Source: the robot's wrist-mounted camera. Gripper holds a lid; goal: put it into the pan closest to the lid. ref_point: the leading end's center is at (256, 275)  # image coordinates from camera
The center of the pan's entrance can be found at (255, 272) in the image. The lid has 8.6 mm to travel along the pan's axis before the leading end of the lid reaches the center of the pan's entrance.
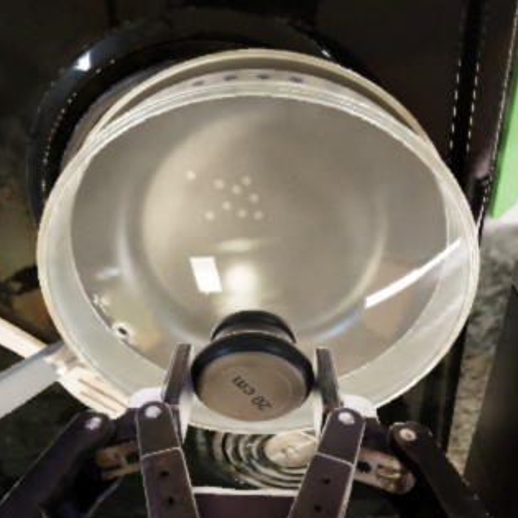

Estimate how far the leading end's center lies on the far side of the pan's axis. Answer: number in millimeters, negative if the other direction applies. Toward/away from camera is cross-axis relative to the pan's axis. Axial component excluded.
-3.5
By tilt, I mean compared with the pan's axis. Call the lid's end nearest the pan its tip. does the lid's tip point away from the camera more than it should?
no
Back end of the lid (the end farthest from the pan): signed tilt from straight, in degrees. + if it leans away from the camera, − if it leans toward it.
3°
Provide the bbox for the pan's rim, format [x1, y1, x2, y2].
[66, 58, 449, 397]
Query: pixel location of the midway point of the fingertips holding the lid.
(252, 359)
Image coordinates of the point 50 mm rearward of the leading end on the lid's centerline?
(253, 340)
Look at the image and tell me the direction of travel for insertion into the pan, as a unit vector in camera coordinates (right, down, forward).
[0.03, -0.64, 0.77]
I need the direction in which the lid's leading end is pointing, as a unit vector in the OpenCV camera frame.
[0.04, -0.68, 0.73]
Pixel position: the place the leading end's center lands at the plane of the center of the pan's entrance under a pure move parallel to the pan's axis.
(256, 266)
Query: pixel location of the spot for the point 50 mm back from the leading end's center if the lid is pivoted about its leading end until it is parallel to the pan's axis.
(254, 335)
